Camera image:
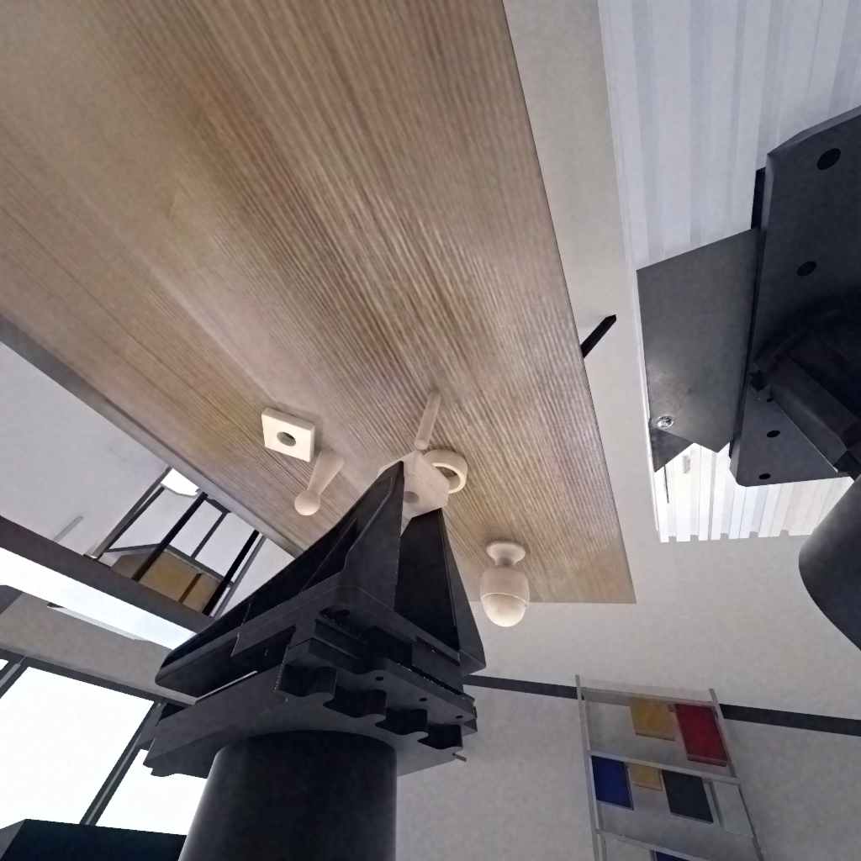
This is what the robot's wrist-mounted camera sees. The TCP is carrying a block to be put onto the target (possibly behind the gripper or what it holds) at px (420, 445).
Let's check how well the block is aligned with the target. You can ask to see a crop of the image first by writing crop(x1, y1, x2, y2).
crop(370, 430, 470, 530)
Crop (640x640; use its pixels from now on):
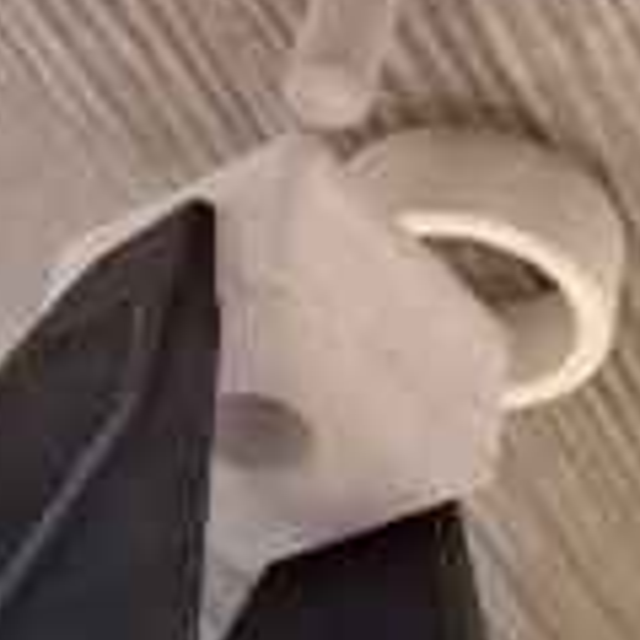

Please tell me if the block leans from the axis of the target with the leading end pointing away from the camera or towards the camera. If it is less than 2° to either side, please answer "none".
away

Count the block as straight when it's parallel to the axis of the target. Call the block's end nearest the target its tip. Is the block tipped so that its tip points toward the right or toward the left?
Its tip points toward the left.

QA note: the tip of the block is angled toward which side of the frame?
Left

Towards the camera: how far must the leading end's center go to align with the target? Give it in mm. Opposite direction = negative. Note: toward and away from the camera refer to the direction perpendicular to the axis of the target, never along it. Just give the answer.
-2.3

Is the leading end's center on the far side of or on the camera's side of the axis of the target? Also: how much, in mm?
camera's side, 2.3 mm

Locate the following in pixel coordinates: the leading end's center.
[289, 292]

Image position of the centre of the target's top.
[325, 99]

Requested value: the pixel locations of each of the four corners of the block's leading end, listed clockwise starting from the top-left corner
[55, 248], [304, 125], [522, 338], [275, 437]

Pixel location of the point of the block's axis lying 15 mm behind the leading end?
[259, 430]

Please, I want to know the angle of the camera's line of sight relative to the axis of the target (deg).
48°

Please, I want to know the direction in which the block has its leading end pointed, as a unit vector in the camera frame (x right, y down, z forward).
[0.13, -0.65, 0.75]

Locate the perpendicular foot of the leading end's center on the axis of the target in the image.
[266, 302]

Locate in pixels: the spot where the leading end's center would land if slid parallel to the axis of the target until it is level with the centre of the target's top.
[347, 88]
